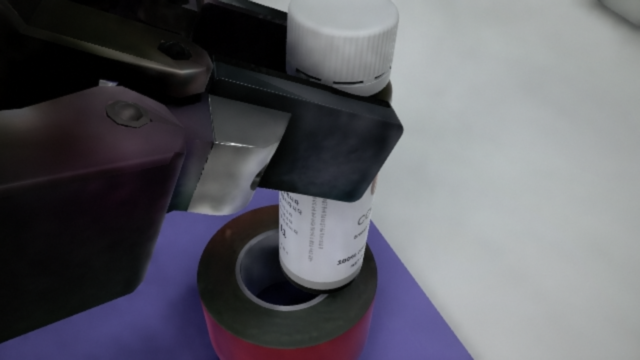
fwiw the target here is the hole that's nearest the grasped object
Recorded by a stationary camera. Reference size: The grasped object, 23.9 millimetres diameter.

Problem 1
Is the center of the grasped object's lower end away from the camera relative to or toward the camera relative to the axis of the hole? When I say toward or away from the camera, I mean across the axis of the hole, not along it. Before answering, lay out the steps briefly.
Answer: Bottom at [320, 262], hole at [287, 265]
Gap along the axis ≈ 0.5 mm
Pushed straight in, it lands at [320, 263]
Its miss has a component of 2.9 px away from the camera
Scale that way ≈ 2.75 px/mm
Offset = 2.9 / 2.75 = 1.1 mm
So: away
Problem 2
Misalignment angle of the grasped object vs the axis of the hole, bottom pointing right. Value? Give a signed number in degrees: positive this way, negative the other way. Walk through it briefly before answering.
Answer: Bottom at [320, 262]
50 mm back along its center line: [333, 125]
If it were straight, that would be at [328, 123]
The difference has a component of 4.4 px right
At about 4.45 px/mm, that's 4.4 / 4.45 = 1.0 mm
Its tail end leans asin(1.0 / 50) = 1° that way, so its bottom points left
So: -1
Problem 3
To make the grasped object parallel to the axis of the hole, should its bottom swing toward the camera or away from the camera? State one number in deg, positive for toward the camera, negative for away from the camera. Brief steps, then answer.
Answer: If it were straight, the grasped object would be seen about 38° from end-on
It's seen about 37° from end-on
Its tail end leans 38 - 37 = 1° toward the camera, so its bottom points away from the camera
So: 1
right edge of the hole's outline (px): [334, 266]
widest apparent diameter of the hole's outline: 93 px
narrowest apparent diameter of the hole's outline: 74 px
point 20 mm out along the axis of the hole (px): [287, 218]
